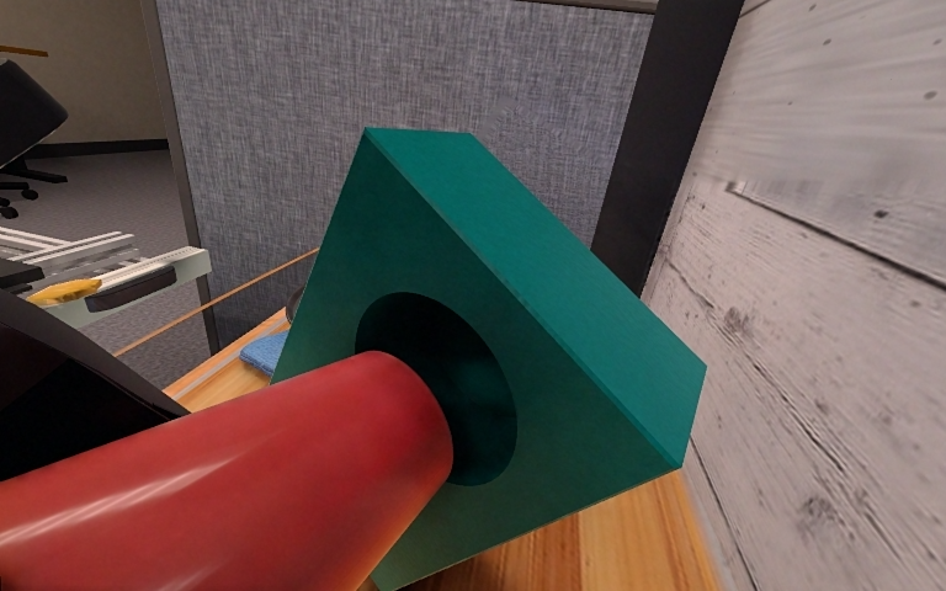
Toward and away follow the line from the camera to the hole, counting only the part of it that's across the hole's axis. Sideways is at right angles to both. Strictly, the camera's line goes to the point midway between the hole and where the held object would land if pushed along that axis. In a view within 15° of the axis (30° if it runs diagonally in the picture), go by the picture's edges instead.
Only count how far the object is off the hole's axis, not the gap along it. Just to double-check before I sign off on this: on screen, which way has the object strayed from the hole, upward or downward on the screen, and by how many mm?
Downward, 1.1 mm

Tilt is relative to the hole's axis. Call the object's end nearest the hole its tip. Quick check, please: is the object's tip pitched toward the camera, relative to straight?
Yes

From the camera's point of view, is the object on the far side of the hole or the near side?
The far side
